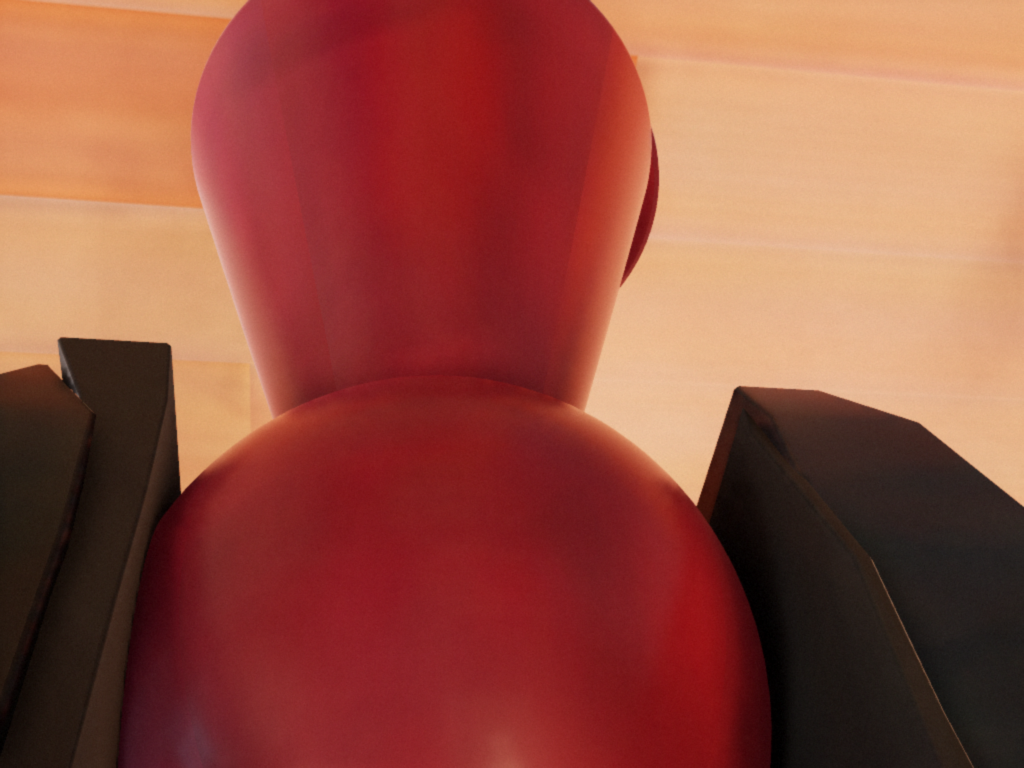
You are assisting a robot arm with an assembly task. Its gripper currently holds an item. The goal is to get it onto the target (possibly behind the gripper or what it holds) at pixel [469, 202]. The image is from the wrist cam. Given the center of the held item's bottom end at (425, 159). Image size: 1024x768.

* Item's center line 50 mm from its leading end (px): (437, 628)
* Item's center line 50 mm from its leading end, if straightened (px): (453, 554)
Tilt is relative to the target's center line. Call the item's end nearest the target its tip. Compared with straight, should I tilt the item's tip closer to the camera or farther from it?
Farther from the camera.
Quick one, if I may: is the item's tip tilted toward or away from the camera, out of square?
Toward
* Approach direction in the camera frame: [-0.09, -0.55, 0.83]
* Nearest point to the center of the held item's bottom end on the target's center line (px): (479, 273)
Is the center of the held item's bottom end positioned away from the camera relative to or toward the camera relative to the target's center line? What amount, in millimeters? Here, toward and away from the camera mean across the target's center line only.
Toward, 11.6 mm
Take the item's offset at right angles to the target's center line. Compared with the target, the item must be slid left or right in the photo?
Right
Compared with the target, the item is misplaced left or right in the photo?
Left
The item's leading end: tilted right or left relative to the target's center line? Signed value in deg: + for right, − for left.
2
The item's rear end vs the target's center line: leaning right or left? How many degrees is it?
Left, 2°
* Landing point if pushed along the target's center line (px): (420, 98)
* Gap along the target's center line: 15.6 mm
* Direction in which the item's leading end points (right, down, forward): [-0.07, -0.64, 0.77]
